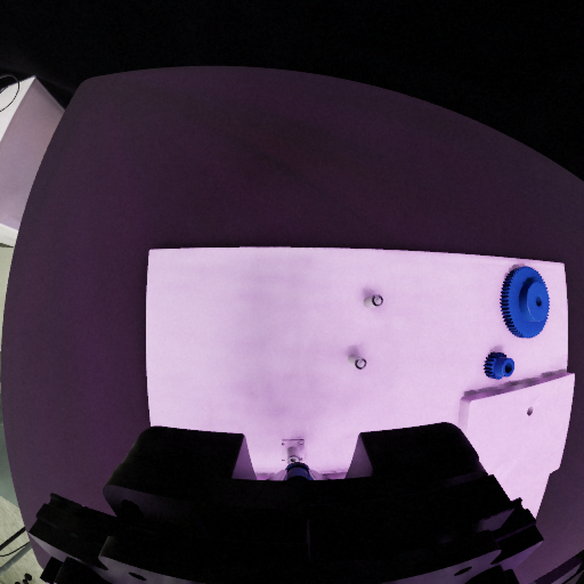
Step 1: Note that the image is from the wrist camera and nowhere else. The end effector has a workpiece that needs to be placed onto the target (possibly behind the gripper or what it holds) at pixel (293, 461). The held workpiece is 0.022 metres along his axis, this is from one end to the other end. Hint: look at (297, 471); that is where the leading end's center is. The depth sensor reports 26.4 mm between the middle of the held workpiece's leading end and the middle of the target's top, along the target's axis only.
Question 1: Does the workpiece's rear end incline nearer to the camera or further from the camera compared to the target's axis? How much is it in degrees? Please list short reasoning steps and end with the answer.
If it were straight, the workpiece would be seen about 30° from end-on
It's seen about 32° from end-on
Its rear end leans 32 - 30 = 2° further from the camera, so its leading end points nearer to the camera
=> 2° further
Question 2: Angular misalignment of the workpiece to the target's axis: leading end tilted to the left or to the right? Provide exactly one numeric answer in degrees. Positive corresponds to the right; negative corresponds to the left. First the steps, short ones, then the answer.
Leading end at (297, 471)
10 mm back along its center line: (297, 481)
If it were straight, that would be at (298, 480)
The difference has a component of 1.3 px to the left
At about 1.93 px/mm, that's 1.3 / 1.93 = 0.7 mm
Its rear end leans asin(0.7 / 10) = 4° that way, so its leading end points to the right
=> 4
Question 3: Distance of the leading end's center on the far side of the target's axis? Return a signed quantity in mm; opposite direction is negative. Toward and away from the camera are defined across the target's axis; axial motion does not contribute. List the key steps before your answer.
Leading end at (297, 471), target at (293, 461)
Gap along the axis ≈ 26.4 mm
Pushed straight on, it lands at (294, 452)
Its miss has a component of 8.6 px nearer to the camera
Scale that way ≈ 1.34 px/mm
Offset = 8.6 / 1.34 = 6.4 mm
=> -6.4
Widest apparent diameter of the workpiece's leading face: 26 px
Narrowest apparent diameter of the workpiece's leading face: 21 px
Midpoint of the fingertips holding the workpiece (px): (296, 475)
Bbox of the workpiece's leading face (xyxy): [284, 461, 310, 482]
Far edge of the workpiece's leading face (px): (299, 482)
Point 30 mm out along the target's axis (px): (296, 484)
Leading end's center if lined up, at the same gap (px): (296, 481)
